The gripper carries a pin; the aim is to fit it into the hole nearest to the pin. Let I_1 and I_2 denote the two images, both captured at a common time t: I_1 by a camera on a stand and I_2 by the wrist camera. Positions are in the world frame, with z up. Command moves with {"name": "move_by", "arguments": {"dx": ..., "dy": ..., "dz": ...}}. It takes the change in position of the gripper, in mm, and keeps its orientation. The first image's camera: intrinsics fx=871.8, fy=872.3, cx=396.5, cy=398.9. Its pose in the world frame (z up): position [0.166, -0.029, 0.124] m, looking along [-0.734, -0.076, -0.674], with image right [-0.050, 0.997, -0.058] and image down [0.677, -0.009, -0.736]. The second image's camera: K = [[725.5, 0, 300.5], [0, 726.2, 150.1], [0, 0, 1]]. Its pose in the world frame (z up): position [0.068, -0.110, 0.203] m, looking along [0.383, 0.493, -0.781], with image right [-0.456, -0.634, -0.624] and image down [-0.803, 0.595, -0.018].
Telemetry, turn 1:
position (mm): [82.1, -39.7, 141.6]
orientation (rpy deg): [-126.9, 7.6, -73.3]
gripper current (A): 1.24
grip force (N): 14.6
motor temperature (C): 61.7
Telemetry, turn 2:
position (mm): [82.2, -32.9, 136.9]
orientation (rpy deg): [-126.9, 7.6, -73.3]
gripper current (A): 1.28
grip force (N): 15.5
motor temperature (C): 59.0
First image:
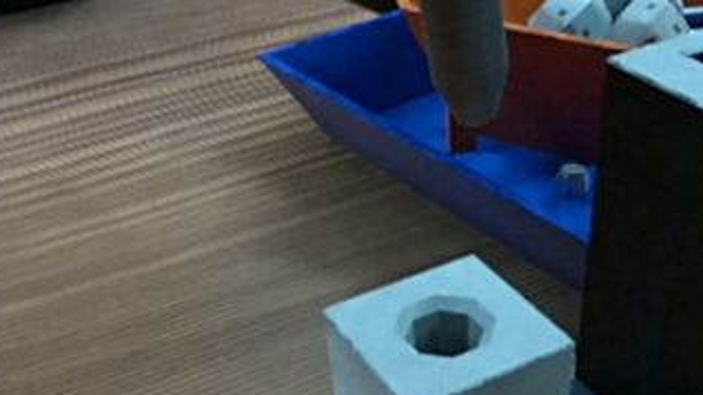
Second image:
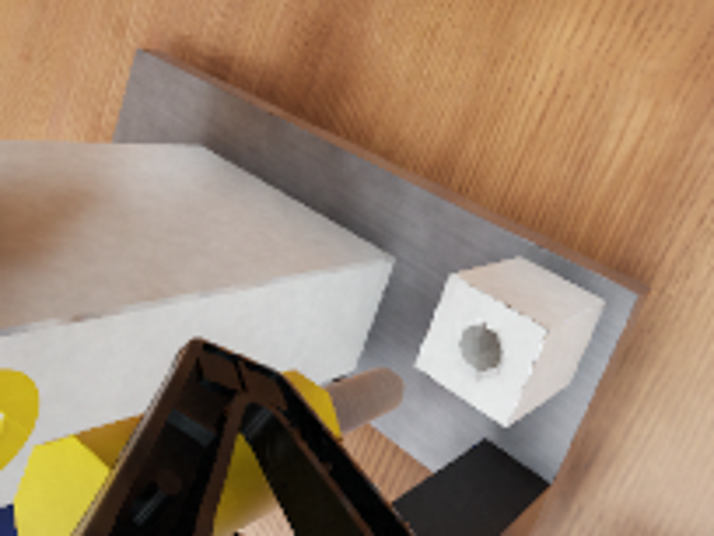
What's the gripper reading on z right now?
136.9 mm
